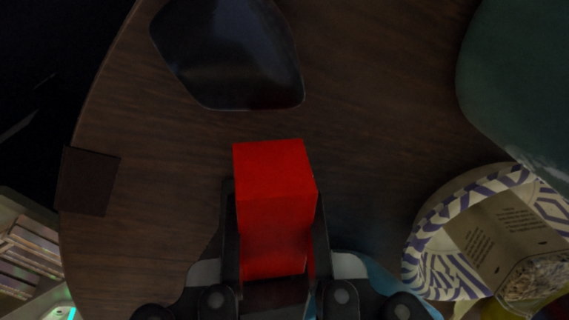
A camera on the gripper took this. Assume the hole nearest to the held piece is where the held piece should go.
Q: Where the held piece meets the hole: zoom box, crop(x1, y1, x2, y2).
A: crop(160, 90, 390, 320)
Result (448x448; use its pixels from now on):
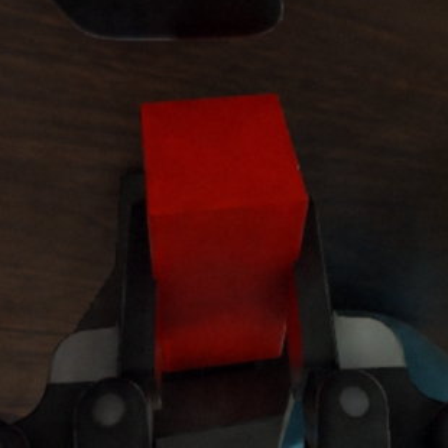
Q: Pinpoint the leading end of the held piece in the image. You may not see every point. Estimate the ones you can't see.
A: x=214, y=311
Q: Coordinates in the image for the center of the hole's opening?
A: x=196, y=323
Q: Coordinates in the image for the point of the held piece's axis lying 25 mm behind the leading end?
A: x=216, y=253
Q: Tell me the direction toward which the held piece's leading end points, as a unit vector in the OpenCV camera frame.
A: [-0.04, 0.71, 0.70]
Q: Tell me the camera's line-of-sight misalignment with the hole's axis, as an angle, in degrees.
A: 35
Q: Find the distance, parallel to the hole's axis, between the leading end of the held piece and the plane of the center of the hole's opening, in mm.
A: 5.0 mm
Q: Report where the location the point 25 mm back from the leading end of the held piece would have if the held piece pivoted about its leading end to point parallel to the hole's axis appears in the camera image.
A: x=217, y=244
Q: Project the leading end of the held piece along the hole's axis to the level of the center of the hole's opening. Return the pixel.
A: x=214, y=323
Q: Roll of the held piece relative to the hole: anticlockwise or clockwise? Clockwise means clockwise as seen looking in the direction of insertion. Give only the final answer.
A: clockwise
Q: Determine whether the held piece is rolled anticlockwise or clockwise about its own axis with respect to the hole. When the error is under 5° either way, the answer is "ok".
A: ok
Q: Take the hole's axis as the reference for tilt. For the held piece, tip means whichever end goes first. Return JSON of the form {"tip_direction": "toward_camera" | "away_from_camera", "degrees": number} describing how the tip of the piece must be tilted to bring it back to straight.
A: {"tip_direction": "toward_camera", "degrees": 6}
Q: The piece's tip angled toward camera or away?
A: away
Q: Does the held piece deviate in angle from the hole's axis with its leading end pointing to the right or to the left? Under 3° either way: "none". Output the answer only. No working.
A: none
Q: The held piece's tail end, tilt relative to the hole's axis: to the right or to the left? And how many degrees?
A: 1° left
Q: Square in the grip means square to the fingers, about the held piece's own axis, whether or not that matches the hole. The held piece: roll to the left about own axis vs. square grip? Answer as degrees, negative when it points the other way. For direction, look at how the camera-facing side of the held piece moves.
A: -6
